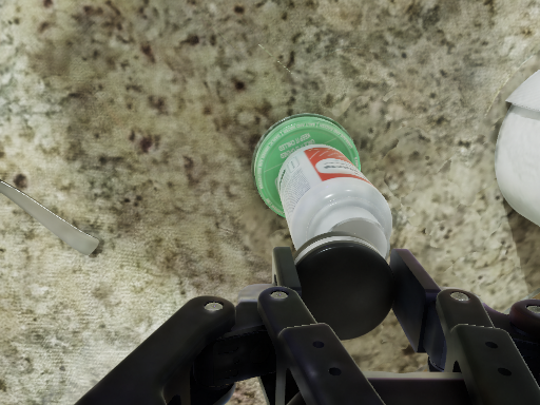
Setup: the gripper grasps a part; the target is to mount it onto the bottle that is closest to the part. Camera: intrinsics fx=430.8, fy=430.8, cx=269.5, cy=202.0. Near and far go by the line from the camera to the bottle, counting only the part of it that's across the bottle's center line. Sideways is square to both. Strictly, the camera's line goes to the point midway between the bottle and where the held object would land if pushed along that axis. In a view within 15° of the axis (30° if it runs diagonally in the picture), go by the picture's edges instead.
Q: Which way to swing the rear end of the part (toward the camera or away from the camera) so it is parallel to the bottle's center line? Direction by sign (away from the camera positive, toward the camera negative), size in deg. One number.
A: 5
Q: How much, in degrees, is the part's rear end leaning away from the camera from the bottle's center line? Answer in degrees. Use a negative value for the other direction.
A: -5
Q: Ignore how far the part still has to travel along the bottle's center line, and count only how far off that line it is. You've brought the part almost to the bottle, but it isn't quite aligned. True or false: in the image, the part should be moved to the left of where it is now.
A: False
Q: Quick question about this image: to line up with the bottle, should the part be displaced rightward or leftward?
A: It should be displaced rightward.
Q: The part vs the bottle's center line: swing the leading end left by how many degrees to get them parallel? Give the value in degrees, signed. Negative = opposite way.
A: 1
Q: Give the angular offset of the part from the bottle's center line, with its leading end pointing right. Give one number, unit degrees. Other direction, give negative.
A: 1
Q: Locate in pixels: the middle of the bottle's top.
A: (354,250)
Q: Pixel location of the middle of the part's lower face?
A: (335,277)
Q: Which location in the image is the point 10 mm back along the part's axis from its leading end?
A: (340,289)
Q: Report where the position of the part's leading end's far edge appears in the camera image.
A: (356,317)
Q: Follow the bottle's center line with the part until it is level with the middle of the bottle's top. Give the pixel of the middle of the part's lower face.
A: (326,255)
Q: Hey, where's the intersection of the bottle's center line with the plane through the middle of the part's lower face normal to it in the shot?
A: (367,272)
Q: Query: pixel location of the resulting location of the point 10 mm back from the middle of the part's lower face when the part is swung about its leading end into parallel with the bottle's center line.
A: (341,291)
